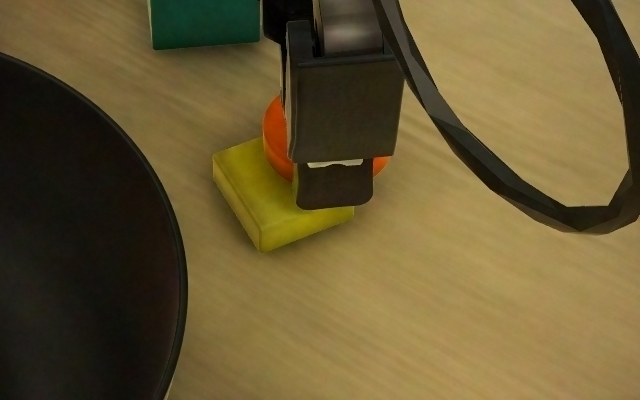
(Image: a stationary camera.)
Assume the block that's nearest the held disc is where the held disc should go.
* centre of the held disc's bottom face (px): [328, 146]
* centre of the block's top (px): [283, 173]
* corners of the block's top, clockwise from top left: [210, 152], [305, 118], [357, 193], [260, 230]
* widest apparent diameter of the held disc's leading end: 129 px
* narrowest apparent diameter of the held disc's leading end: 91 px
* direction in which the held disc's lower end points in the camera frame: [0.01, 0.68, 0.73]
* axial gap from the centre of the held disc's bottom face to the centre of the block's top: 1 mm
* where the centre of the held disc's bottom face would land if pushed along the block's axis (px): [328, 149]
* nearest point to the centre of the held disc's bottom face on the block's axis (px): [283, 169]
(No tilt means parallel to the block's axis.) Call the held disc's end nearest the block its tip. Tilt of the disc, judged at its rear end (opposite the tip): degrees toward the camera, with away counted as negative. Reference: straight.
-3°
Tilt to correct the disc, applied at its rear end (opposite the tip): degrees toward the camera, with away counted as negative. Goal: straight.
3°
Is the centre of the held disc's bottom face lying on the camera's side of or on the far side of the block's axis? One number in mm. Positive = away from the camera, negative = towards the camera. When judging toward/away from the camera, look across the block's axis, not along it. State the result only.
9
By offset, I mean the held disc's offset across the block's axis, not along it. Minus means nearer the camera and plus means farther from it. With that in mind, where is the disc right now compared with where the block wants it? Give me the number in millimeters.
+9 mm
